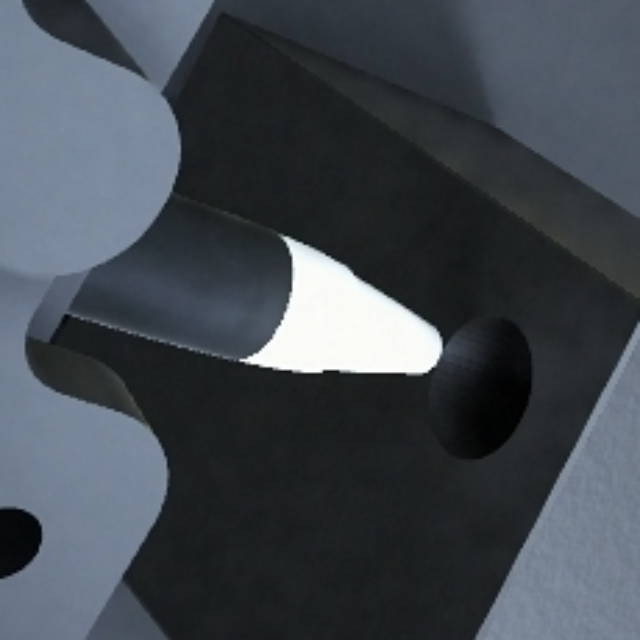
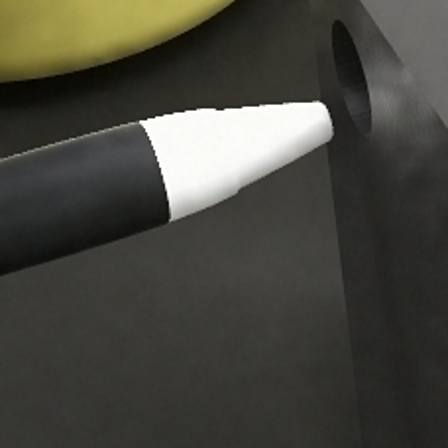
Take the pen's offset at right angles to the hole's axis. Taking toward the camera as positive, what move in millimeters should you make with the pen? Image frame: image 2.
2.8 mm
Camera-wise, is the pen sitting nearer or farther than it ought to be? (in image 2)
farther
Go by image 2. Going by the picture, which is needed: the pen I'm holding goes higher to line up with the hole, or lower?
higher
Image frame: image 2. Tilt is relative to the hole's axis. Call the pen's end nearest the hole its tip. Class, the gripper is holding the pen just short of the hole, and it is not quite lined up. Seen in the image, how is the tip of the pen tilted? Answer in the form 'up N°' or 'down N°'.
up 2°
